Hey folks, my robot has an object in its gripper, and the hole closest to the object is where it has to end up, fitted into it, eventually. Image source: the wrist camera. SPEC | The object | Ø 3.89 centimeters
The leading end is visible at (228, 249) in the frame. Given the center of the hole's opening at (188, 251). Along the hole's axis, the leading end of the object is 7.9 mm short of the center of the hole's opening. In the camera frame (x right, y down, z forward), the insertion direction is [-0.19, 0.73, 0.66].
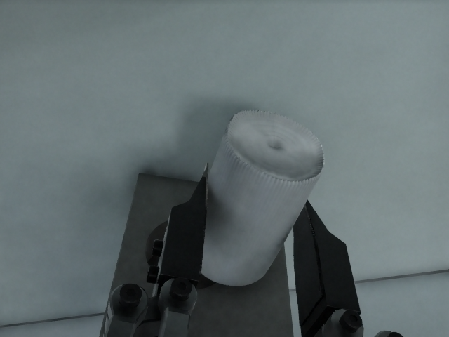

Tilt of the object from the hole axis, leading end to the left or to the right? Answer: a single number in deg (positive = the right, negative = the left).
-4
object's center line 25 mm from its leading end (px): (244, 212)
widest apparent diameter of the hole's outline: 86 px
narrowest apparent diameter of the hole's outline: 71 px
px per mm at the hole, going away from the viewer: 1.8
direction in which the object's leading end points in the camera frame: [-0.26, 0.71, 0.66]
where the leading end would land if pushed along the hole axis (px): (224, 260)
